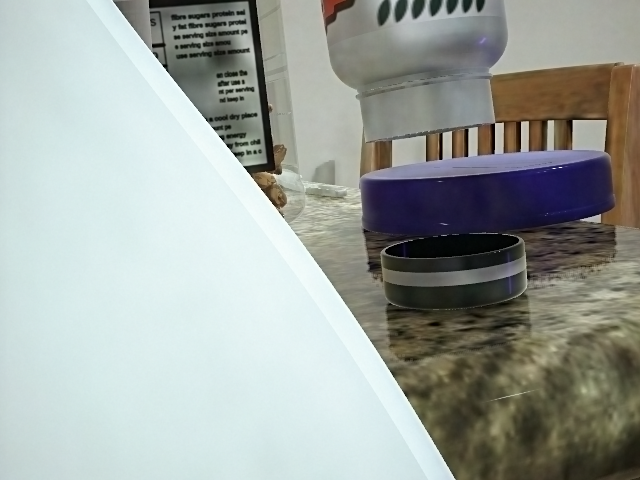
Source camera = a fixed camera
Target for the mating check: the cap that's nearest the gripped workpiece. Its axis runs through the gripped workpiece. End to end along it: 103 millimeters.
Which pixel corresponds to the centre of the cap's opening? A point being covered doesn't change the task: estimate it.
[451, 245]
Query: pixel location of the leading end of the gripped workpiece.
[429, 133]
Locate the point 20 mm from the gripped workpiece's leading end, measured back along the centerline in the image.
[420, 62]
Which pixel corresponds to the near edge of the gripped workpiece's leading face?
[428, 130]
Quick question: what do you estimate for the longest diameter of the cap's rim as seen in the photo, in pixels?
135 px
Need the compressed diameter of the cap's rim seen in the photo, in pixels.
22 px
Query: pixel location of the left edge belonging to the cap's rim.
[384, 251]
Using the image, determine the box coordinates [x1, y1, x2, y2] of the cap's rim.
[384, 233, 519, 258]
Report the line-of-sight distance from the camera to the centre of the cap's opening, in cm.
25.7 cm
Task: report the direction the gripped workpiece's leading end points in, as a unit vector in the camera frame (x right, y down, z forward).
[0.15, 0.99, 0.07]
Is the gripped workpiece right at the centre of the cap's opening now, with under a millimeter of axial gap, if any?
No
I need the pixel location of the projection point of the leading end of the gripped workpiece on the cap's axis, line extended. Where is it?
[441, 132]
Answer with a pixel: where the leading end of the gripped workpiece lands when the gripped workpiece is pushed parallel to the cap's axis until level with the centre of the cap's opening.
[439, 241]
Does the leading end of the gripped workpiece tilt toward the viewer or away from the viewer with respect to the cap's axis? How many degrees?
Toward, 4 deg
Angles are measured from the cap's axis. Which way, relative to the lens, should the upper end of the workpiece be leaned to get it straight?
Toward the lens
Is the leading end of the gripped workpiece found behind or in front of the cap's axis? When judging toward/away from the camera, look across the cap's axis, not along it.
Behind
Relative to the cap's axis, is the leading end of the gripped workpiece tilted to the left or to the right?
Right
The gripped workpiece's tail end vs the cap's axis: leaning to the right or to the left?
Left
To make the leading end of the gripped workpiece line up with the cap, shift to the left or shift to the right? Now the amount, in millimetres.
Right, 3.2 mm
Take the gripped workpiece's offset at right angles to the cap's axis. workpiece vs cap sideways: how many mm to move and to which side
3.2 mm, right
